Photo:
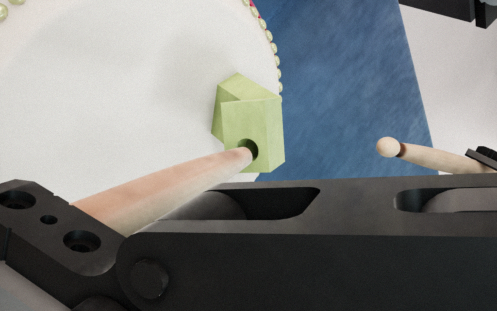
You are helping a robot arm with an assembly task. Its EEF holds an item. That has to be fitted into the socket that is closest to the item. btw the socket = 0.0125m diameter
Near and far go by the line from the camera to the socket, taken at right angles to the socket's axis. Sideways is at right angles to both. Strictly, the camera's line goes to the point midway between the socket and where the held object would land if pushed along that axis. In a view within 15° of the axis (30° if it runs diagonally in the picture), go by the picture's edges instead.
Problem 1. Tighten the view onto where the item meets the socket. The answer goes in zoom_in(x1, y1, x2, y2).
zoom_in(170, 110, 280, 220)
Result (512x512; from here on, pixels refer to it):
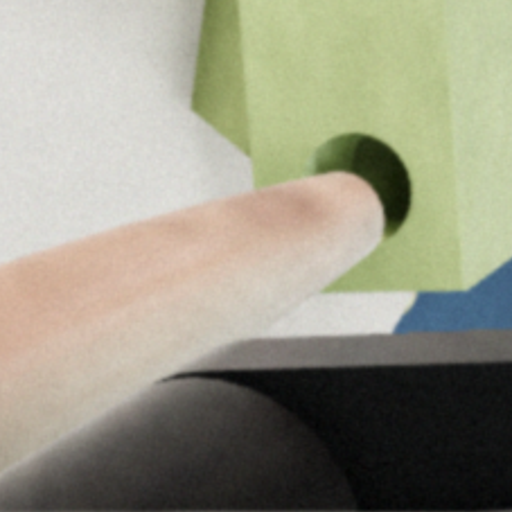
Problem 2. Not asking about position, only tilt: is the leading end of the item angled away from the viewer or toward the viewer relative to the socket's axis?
toward
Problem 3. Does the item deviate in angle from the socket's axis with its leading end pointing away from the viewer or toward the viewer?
toward
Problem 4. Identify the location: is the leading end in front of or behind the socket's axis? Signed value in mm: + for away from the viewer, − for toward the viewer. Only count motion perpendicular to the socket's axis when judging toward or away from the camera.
-2.7
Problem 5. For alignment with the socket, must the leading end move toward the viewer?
no
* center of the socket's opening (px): (355, 190)
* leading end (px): (348, 214)
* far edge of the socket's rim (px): (307, 214)
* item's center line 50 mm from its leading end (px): (86, 334)
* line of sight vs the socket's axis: 20°
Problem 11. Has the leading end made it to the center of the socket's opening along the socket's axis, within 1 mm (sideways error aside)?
no
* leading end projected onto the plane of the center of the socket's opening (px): (384, 196)
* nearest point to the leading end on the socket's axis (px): (318, 208)
